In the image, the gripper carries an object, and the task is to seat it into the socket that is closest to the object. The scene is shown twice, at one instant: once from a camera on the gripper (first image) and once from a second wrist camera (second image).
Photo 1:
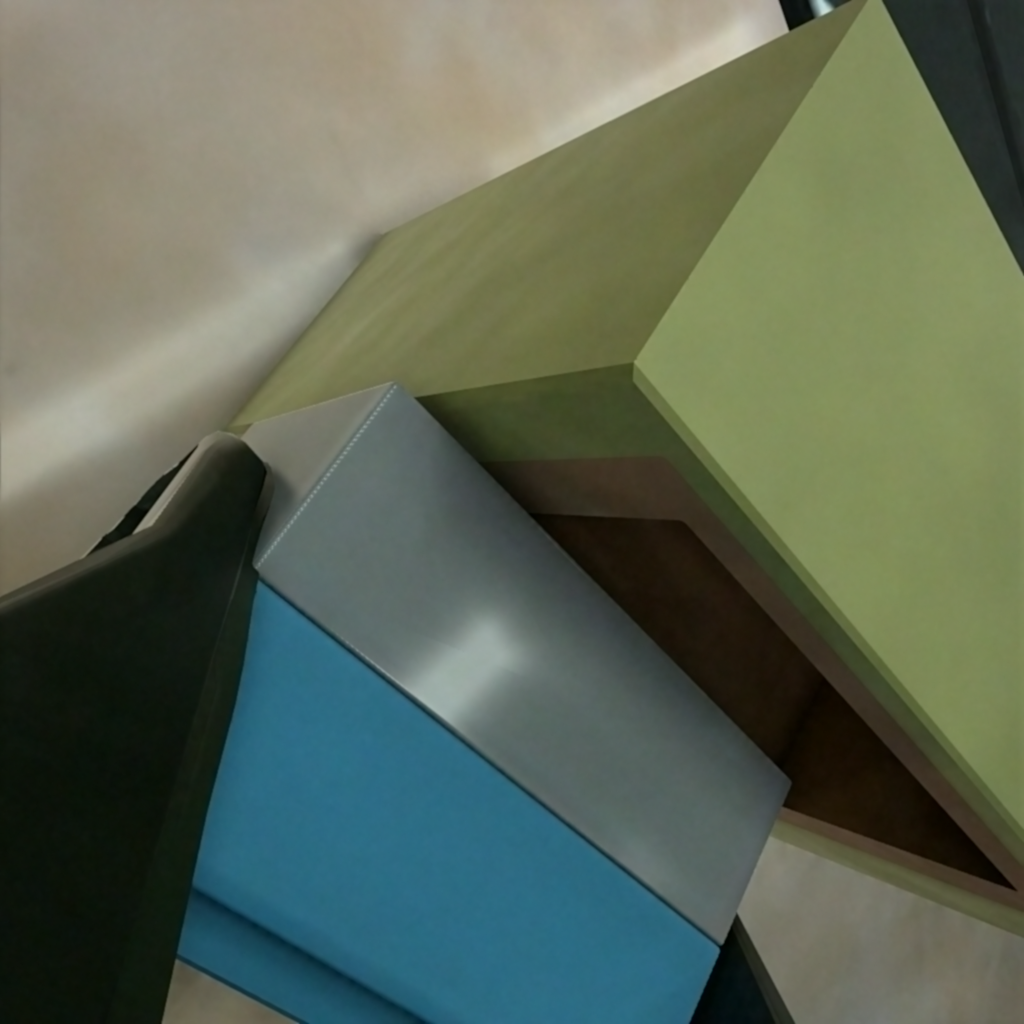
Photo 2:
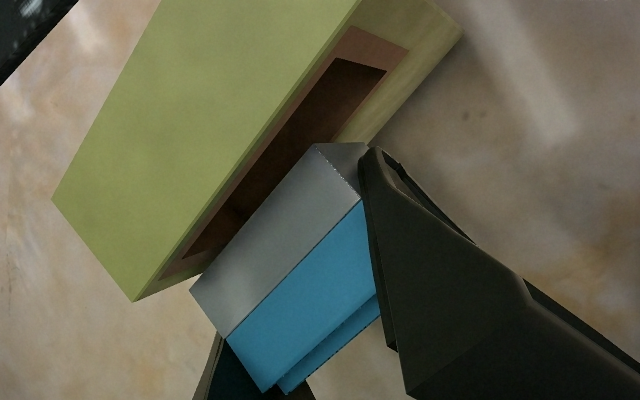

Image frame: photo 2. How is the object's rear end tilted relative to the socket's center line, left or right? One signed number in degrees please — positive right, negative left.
-3

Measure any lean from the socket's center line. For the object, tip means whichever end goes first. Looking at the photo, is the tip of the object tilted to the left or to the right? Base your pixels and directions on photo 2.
To the right.

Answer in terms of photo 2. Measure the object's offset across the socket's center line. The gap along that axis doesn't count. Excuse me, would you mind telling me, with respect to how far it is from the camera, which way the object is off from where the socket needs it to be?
Too far from the camera

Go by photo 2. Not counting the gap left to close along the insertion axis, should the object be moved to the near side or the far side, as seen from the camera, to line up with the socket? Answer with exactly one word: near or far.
near

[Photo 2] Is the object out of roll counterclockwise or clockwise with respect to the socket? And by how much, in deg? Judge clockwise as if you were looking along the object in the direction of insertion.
Counterclockwise, 1°

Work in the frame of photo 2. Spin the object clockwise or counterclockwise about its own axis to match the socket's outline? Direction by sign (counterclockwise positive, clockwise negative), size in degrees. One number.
-1

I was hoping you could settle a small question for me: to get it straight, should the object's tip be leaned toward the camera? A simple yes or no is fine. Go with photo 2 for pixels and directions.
Yes

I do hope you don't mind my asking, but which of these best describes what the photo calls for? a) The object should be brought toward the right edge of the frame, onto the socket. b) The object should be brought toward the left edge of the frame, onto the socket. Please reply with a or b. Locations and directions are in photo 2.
a
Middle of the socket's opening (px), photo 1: (736, 702)
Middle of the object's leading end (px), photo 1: (527, 603)
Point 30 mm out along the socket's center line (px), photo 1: (602, 966)
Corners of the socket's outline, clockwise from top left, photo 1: (447, 509), (683, 520), (1019, 892), (765, 800)
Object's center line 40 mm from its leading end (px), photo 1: (311, 956)
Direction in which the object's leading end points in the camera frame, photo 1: [0.50, -0.77, 0.39]
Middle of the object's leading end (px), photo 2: (275, 215)
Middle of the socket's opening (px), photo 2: (285, 164)
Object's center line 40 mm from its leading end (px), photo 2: (359, 319)
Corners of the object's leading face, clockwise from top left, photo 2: (313, 142), (363, 141), (249, 266), (187, 290)
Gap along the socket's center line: 3.2 mm
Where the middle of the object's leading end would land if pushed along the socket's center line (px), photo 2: (269, 208)
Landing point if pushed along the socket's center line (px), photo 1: (541, 580)

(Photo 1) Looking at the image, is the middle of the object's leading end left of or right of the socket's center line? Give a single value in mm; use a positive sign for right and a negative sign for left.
-24.7
